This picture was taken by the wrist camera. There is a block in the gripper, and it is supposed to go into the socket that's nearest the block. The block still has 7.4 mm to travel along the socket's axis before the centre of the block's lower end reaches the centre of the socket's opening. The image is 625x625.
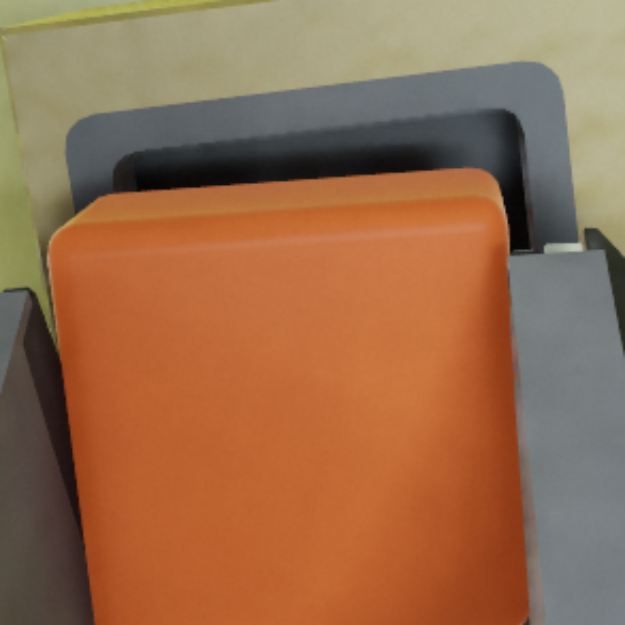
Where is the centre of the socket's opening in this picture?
x=339, y=330
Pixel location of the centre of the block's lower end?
x=310, y=372
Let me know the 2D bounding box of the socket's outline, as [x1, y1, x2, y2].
[107, 104, 564, 541]
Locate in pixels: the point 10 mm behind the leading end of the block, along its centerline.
x=297, y=417
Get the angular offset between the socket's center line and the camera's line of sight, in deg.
17 deg
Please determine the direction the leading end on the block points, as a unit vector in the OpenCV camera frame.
[0.05, -0.18, 0.98]
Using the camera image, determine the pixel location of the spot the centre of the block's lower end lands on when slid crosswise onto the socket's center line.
x=334, y=357
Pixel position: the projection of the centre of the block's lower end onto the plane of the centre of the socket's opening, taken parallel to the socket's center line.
x=317, y=344
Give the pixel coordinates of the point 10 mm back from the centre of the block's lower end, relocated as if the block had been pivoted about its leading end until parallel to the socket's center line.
x=300, y=417
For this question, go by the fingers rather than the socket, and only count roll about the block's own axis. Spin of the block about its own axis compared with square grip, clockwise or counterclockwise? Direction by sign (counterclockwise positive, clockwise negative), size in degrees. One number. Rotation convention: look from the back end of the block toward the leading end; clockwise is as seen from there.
0
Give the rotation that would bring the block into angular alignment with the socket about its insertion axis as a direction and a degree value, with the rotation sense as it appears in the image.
anticlockwise 3 deg
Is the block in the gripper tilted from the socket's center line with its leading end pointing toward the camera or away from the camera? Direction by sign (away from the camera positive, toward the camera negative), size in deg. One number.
0
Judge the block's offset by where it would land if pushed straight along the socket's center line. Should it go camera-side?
Yes.
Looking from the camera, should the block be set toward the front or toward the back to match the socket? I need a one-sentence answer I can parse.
It should be set toward the front.
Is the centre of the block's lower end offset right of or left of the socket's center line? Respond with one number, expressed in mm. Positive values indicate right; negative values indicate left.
-2
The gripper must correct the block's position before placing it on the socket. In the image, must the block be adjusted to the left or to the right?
To the right
